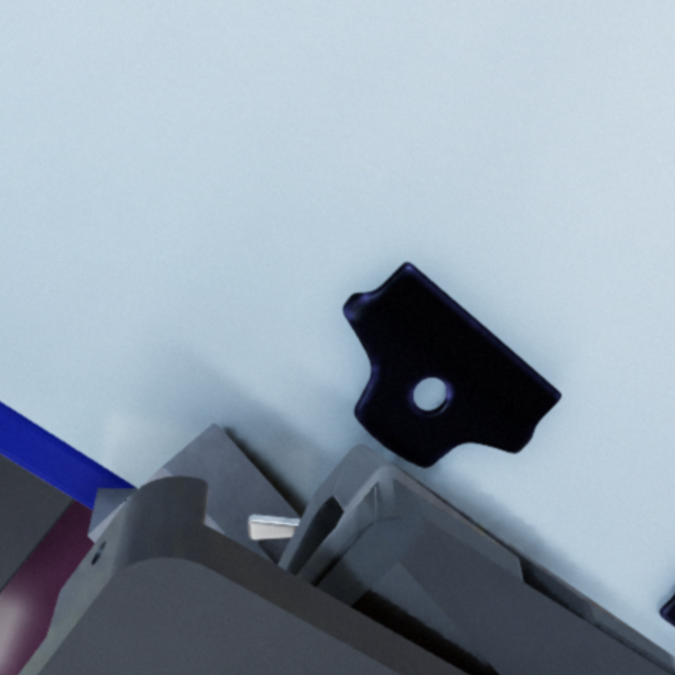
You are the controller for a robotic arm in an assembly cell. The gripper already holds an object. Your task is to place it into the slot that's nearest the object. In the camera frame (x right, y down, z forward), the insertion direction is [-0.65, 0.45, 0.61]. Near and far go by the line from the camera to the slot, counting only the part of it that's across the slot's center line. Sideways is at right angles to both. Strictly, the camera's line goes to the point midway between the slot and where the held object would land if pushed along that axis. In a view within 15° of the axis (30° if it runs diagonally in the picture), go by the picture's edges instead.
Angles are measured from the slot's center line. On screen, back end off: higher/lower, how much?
Higher, 7°
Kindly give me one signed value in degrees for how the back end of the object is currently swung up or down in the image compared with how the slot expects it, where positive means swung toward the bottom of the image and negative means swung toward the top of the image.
-7°
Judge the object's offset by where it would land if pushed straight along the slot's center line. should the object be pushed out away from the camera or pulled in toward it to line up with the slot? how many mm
pushed out away from the camera, 4.9 mm
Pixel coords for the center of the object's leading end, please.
(290, 563)
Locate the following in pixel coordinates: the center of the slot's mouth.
(308, 578)
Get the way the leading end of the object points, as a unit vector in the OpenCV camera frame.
[-0.60, 0.55, 0.58]
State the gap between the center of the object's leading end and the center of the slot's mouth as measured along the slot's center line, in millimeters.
2.8
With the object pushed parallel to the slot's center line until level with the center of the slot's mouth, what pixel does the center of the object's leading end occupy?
(282, 569)
